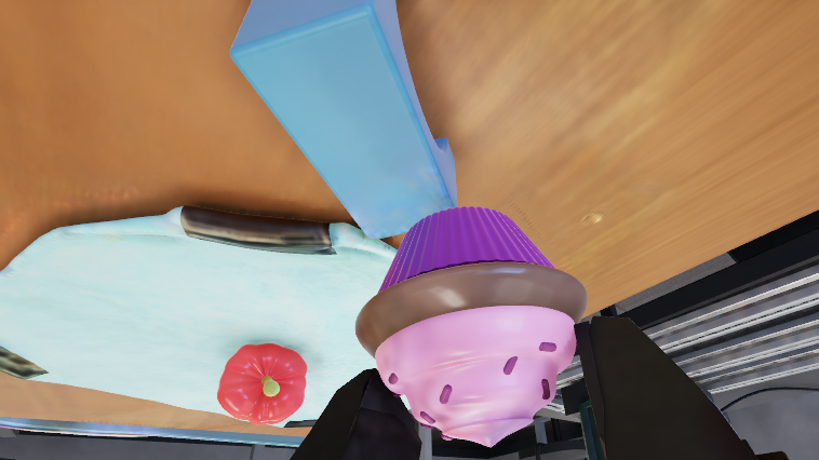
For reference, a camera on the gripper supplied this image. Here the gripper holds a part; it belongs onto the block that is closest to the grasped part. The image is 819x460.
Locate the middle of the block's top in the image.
[370, 159]

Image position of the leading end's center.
[460, 239]

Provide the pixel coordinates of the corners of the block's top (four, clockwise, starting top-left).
[223, 55], [370, 5], [460, 222], [370, 243]

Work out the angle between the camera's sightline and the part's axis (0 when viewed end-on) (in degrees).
57

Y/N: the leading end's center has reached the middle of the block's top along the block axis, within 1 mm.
no

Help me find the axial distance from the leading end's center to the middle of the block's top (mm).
17

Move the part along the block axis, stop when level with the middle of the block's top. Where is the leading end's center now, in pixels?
[457, 193]

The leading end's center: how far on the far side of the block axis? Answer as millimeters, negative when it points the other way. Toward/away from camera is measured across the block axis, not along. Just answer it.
10

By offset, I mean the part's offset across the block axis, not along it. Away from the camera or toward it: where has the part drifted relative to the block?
Away from it

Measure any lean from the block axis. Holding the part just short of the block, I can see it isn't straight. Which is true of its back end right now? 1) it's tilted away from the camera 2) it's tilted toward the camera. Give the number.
1

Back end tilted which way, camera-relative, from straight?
Away from the camera.
